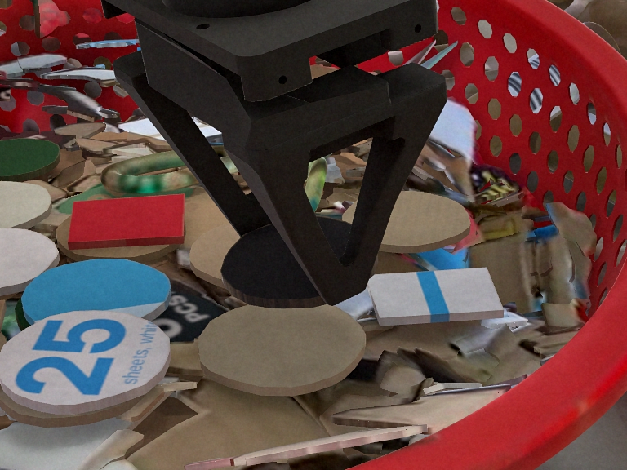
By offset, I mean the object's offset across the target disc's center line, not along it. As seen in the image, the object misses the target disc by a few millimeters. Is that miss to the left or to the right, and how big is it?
To the right, 7.6 mm
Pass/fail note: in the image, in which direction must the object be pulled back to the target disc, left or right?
Left
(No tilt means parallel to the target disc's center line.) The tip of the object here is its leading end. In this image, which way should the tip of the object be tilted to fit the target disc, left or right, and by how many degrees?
Left, 6 degrees
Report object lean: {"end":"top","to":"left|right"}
{"end":"top","to":"left"}
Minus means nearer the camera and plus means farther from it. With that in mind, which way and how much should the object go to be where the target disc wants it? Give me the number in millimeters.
+3.1 mm
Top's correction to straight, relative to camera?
3° away from the camera.
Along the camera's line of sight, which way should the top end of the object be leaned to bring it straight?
Away from the camera
